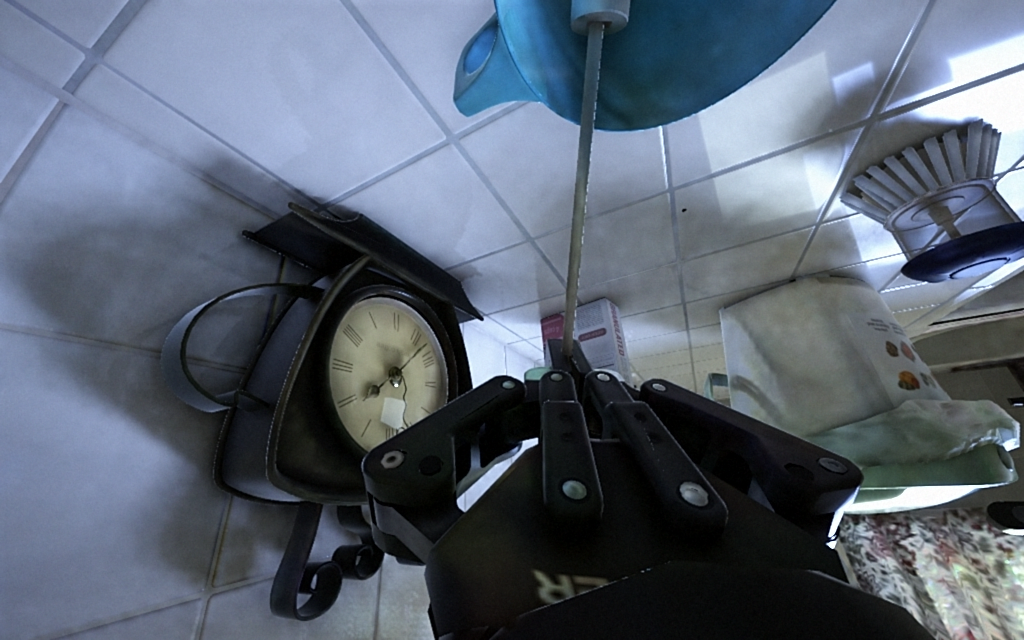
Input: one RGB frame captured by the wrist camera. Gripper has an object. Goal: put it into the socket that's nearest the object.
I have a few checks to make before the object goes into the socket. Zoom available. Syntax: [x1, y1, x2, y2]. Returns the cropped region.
[510, 0, 660, 150]
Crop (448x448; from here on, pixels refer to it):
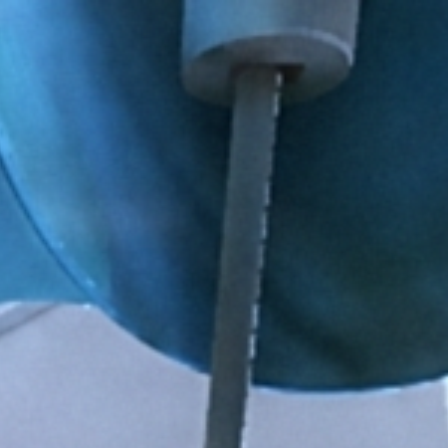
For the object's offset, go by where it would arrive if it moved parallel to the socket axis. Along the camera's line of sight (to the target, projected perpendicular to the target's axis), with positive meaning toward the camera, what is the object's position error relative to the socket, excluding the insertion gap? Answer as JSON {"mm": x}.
{"mm": 4.1}
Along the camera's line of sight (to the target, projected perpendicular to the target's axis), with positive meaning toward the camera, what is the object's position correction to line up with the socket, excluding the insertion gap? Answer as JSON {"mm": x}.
{"mm": -4.1}
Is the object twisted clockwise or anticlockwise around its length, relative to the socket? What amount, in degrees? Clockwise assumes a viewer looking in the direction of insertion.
Can't tell exactly from this view: probably between 9° clockwise and 24° anticlockwise. I'd look again from closer, or from another side.
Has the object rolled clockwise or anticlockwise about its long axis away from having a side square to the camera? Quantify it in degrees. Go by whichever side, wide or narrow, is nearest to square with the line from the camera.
Hard to tell from this view: somewhere between 4° clockwise and 29° anticlockwise. I'd look again from closer, or from another side.
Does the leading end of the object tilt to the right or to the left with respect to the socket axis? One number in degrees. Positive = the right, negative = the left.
0
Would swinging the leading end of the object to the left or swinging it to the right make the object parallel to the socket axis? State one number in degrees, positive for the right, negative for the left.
0
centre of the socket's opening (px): (264, 74)
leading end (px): (258, 71)
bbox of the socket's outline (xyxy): [223, 62, 307, 85]
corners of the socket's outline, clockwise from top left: (232, 62), (307, 63), (295, 85), (223, 83)
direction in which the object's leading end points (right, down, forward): [0.03, -0.94, -0.33]
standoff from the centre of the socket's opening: 1.2 mm
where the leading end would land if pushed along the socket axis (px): (259, 57)
